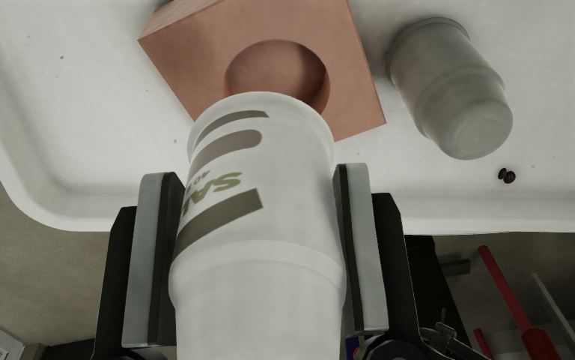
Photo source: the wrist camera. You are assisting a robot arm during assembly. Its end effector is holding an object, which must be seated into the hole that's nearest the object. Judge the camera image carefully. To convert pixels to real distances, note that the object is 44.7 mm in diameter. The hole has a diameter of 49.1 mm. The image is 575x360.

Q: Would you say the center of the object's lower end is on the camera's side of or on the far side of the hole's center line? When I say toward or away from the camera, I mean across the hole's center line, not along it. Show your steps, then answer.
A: Leading end at (261, 151), hole at (276, 91)
Gap along the axis ≈ 65.7 mm
Pushed straight in, it lands at (262, 57)
Its miss has a component of 33.8 px towards the camera
Scale that way ≈ 2.07 px/mm
Offset = 33.8 / 2.07 = 16.3 mm
=> Camera's side
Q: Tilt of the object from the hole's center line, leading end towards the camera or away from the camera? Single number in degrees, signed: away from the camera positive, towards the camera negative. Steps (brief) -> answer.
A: Leading end at (261, 151)
50 mm back along its center line: (260, 296)
If it were straight, that would be at (259, 293)
The difference has a component of 3.8 px away from the camera
At about 2.56 px/mm, that's 3.8 / 2.56 = 1.5 mm
Its rear end leans asin(1.5 / 50) = 2° that way, so its leading end points towards the camera
=> -2
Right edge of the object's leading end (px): (332, 150)
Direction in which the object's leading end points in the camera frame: [-0.04, -0.69, 0.72]
